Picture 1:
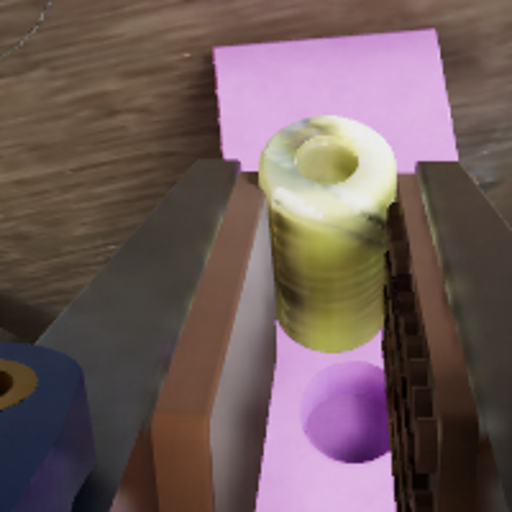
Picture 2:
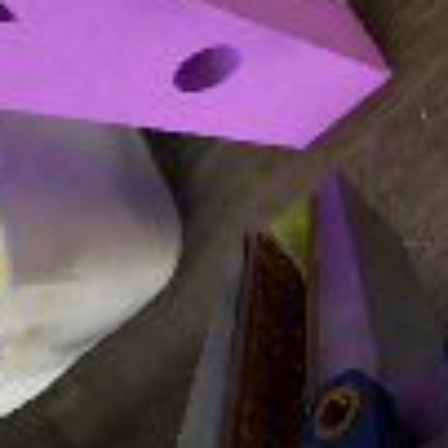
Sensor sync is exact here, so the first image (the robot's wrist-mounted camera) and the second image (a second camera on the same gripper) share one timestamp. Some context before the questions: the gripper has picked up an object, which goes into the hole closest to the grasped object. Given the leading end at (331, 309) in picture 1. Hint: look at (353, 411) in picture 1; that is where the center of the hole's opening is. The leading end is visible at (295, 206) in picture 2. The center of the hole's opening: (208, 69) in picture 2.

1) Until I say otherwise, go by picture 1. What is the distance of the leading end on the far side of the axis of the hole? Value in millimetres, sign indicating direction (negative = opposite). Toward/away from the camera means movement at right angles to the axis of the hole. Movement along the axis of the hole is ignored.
-1.9
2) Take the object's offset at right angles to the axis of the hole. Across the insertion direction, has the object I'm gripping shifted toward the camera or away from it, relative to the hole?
It has shifted toward the camera.
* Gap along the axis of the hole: 38.3 mm
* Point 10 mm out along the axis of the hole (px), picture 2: (227, 105)
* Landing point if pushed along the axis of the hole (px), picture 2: (214, 58)
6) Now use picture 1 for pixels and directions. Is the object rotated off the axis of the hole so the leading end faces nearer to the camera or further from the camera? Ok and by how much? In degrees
11° nearer
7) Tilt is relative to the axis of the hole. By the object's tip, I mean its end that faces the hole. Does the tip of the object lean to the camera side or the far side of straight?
It leans to the camera side, by 11°.
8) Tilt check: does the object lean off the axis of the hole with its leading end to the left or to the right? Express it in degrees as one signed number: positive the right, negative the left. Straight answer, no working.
+1
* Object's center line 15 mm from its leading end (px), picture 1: (329, 217)
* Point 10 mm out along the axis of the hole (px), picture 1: (355, 386)
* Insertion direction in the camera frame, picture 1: [-0.02, 0.31, 0.95]
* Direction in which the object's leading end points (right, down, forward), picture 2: [-0.55, -0.82, 0.12]
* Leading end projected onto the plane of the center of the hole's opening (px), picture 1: (331, 422)
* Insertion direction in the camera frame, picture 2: [-0.47, -0.83, 0.29]
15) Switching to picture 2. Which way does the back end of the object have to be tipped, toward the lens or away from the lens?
Toward the lens
